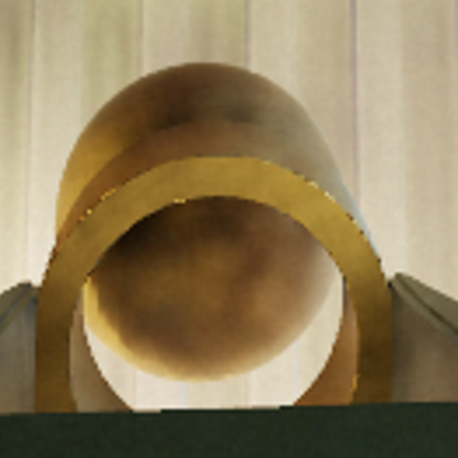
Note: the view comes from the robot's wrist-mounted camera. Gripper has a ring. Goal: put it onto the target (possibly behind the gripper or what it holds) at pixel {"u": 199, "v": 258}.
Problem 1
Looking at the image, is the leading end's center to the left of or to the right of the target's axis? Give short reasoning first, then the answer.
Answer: Leading end at (213, 294), target at (199, 258)
Gap along the axis ≈ 2.5 mm
Pushed straight on, it lands at (213, 287)
Its miss has a component of 14.0 px right
Scale that way ≈ 8.01 px/mm
Offset = 14.0 / 8.01 = 1.7 mm
=> right

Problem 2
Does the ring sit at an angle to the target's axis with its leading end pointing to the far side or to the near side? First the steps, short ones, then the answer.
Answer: If it were straight, the ring would be seen about 17° from end-on
It's seen about 20° from end-on
Its tail end leans 20 - 17 = 3° to the far side, so its leading end points to the near side
=> near side

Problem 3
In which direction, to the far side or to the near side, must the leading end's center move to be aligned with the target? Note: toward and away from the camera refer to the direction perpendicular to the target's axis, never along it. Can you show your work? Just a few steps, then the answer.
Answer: Leading end at (213, 294), target at (199, 258)
Gap along the axis ≈ 2.5 mm
Pushed straight on, it lands at (213, 287)
Its miss has a component of 29.8 px to the far side
Scale that way ≈ 8.66 px/mm
Offset = 29.8 / 8.66 = 3.4 mm
=> near side

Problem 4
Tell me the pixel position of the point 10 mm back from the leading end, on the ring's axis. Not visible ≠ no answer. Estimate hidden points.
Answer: (214, 328)

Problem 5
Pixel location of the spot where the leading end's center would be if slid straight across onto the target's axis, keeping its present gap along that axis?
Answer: (199, 264)

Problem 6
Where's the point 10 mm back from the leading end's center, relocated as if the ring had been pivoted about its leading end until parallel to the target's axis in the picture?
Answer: (213, 323)
